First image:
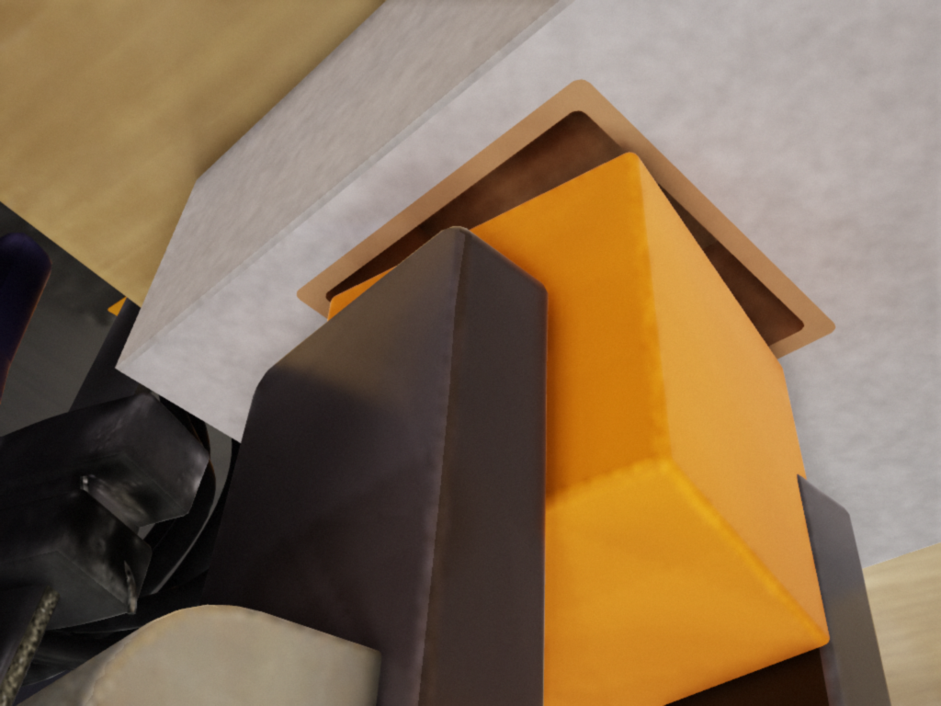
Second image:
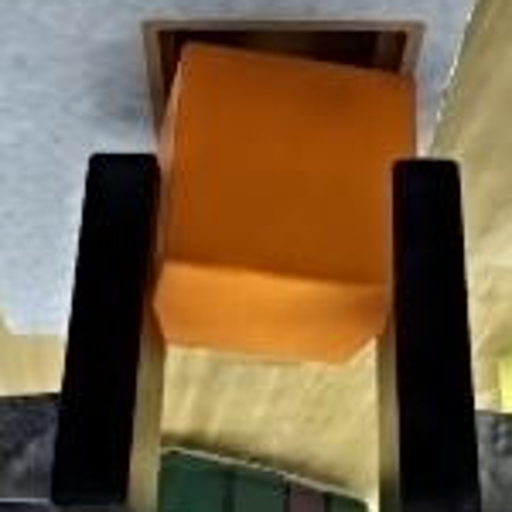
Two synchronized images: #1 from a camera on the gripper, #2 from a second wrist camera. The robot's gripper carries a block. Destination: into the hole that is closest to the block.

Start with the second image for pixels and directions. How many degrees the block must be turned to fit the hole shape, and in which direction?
11° counterclockwise
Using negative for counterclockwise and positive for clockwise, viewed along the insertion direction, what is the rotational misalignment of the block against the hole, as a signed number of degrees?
+11°
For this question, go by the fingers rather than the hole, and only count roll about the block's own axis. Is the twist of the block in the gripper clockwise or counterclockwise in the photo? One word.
clockwise
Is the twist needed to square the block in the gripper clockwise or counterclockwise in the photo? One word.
counterclockwise
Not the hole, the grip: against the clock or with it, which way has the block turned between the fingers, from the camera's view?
with
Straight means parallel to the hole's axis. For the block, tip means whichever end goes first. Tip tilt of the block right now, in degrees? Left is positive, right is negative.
-2°
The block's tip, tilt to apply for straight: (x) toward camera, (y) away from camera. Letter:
y
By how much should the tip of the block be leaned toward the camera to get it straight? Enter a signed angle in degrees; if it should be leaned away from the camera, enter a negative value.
-3°
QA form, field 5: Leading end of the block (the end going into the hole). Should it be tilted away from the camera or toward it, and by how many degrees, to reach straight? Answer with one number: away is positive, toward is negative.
3°
